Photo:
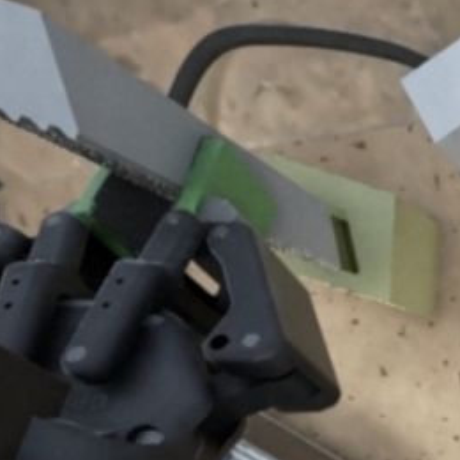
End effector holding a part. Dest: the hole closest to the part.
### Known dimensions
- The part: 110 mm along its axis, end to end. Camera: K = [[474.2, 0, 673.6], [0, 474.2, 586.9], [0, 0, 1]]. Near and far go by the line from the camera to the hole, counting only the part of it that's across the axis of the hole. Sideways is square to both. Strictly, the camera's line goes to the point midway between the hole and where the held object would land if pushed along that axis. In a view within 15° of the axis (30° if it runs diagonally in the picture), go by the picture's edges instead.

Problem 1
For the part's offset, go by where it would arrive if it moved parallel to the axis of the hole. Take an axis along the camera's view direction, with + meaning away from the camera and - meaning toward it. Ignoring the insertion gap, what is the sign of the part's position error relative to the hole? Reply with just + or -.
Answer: -
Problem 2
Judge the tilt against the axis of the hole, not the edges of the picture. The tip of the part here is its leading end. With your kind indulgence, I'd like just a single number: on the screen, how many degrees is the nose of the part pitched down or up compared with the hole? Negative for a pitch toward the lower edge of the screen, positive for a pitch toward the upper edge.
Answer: -4°
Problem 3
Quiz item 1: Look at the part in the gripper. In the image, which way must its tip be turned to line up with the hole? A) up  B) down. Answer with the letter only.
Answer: A
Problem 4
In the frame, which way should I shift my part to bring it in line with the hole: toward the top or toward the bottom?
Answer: top
